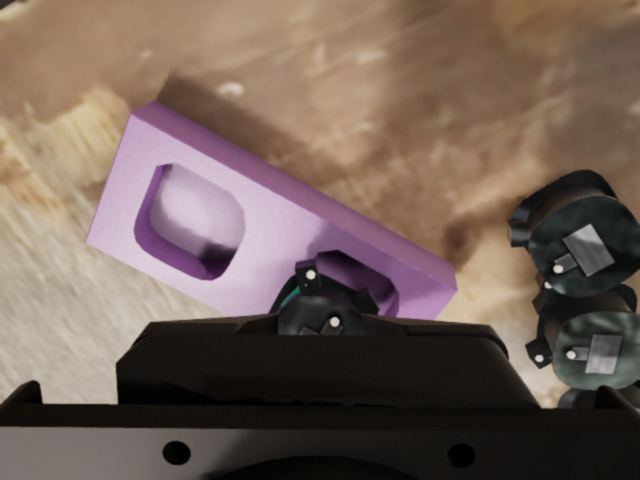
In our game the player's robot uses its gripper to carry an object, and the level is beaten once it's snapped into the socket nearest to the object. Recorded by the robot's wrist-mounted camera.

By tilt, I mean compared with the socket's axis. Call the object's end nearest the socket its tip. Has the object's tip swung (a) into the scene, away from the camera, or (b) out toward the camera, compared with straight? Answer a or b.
a
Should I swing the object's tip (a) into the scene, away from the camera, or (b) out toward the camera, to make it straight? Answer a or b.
b
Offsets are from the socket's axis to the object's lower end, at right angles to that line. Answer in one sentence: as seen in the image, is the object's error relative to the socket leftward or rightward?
Its error is leftward.
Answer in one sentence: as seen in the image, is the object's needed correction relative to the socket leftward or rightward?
Its needed correction is rightward.
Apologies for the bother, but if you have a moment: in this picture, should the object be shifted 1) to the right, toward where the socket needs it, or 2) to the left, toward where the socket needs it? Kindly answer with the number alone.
1
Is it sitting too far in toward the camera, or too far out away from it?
Too far out away from it
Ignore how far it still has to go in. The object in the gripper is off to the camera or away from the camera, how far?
Away from the camera, 1.4 mm.
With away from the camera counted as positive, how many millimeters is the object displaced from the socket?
1.4 mm
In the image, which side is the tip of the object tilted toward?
Left
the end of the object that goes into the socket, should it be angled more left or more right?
right
